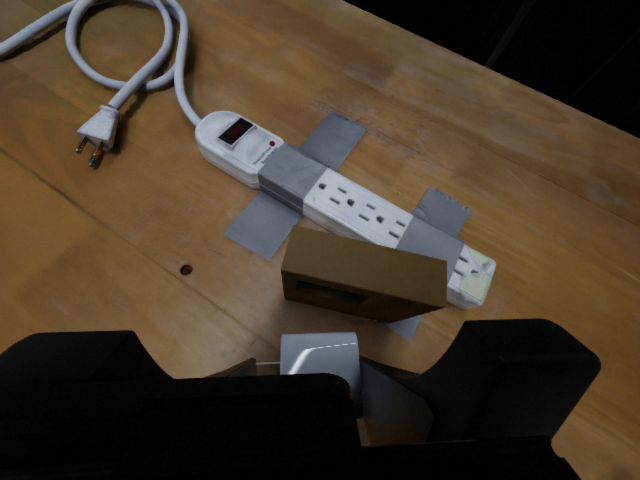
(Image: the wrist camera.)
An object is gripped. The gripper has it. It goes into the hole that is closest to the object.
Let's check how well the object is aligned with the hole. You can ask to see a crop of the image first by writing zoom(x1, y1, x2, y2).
zoom(260, 250, 390, 380)
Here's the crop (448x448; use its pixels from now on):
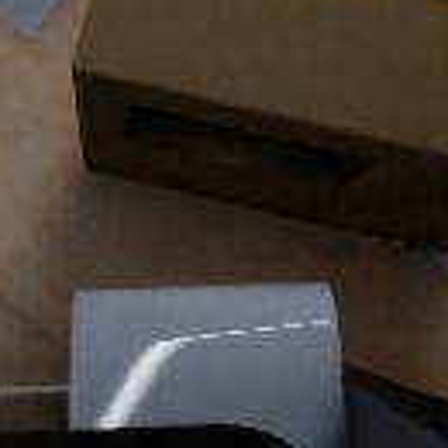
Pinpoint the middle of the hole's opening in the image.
[241, 149]
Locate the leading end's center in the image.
[200, 288]
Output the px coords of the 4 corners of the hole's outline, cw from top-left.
[126, 102], [379, 161], [338, 189], [123, 139]
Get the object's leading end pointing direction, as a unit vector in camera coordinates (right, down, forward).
[-0.04, -0.92, 0.40]
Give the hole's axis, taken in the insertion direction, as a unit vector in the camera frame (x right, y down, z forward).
[0.20, -0.89, 0.41]
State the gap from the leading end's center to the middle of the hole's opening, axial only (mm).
23
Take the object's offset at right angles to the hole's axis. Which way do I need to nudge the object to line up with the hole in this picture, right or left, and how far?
Right, 2 mm
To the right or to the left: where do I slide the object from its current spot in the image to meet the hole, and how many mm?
To the right, 2 mm
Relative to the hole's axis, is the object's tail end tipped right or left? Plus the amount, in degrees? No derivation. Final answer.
14° right
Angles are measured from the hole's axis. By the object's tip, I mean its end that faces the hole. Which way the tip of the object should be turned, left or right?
It should be turned to the right.
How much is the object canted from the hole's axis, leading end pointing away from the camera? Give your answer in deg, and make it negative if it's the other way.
-1
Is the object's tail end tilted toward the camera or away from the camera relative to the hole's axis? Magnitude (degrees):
1° away
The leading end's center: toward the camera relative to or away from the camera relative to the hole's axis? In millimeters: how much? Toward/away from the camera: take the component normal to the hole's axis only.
Can't tell exactly from this view: somewhere between 0 mm and 11 mm away. I'd look again from closer, or from another side.
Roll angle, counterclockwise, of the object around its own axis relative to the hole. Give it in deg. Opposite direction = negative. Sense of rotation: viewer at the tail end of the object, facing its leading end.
3
